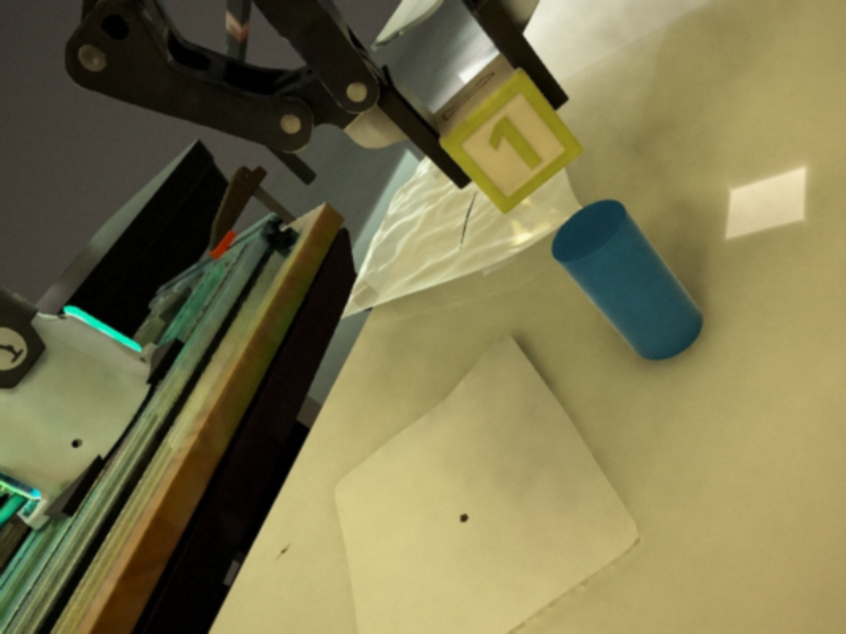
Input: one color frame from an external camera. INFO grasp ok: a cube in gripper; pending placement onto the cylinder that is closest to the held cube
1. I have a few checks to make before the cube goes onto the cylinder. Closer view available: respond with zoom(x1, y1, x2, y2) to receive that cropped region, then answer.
zoom(380, 50, 700, 370)
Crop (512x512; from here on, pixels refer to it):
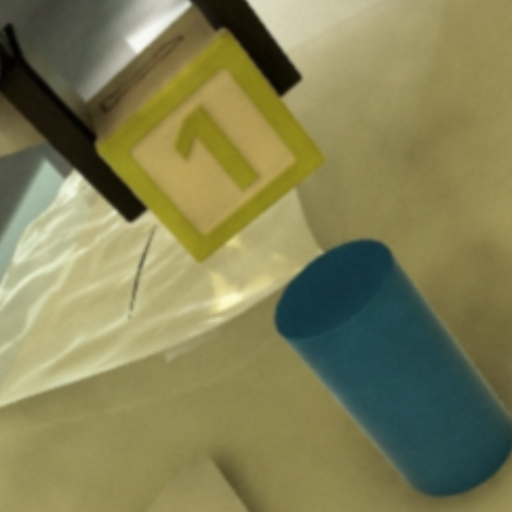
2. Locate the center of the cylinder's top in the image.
(329,288)
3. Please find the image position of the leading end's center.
(244,188)
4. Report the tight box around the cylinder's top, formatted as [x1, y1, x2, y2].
[272, 238, 391, 339]
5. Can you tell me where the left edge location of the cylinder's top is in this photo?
(275,330)
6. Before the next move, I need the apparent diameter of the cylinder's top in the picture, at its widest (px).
138 px
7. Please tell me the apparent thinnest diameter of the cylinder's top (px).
70 px
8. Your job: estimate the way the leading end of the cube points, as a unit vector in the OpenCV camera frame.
[0.67, 0.60, 0.44]
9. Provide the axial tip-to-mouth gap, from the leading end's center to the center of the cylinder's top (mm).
33.6 mm
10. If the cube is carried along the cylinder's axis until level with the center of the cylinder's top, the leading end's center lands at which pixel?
(335,301)
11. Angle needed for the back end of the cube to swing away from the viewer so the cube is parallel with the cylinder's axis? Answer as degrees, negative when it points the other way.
-1.7
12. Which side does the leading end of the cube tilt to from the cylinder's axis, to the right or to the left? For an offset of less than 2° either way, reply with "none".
none
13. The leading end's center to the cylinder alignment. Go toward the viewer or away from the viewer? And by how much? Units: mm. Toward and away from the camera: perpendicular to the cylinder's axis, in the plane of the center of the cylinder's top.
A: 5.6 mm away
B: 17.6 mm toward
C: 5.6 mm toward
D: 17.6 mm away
A
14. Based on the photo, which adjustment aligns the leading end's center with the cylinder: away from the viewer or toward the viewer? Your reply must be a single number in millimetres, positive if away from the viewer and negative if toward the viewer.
+5.6
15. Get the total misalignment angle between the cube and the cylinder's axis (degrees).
1.9°
